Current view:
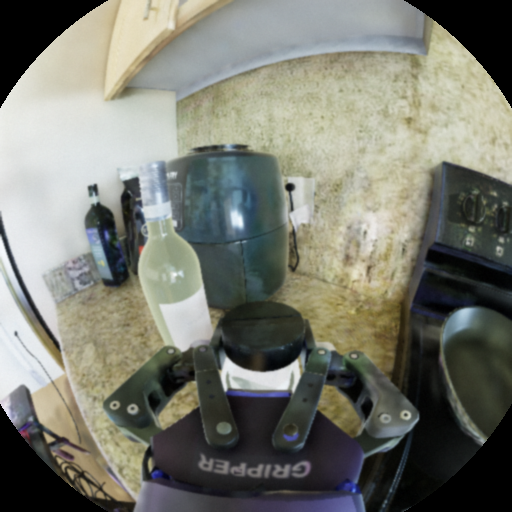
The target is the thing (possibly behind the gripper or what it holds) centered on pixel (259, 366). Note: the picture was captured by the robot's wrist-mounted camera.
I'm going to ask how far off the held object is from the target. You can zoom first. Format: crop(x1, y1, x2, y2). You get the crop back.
crop(220, 270, 380, 430)
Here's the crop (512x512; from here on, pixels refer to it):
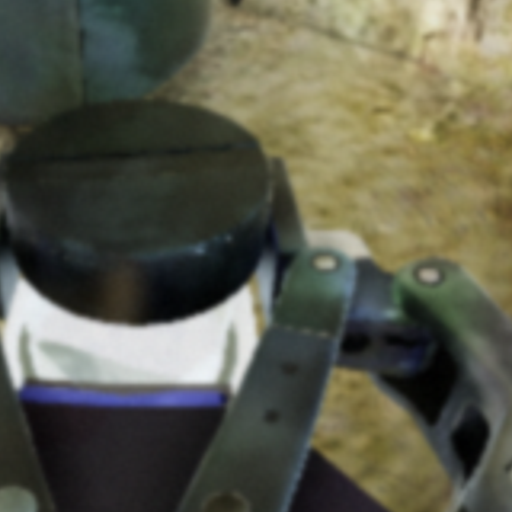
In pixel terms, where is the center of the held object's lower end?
(138, 233)
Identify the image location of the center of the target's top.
(127, 307)
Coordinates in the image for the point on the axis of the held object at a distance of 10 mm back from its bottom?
(137, 198)
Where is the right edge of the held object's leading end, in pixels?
(262, 227)
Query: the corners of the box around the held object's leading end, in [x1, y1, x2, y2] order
[12, 162, 263, 327]
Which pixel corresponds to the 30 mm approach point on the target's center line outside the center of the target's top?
(125, 227)
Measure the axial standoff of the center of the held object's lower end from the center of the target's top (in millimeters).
20
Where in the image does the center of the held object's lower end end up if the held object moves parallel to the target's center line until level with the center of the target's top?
(138, 285)
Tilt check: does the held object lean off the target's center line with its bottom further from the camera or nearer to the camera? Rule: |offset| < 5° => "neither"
nearer
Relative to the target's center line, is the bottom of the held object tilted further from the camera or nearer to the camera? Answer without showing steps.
nearer
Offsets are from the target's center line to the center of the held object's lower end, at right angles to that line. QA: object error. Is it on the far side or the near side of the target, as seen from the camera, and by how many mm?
Far side, 7 mm
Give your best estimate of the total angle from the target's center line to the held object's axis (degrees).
9
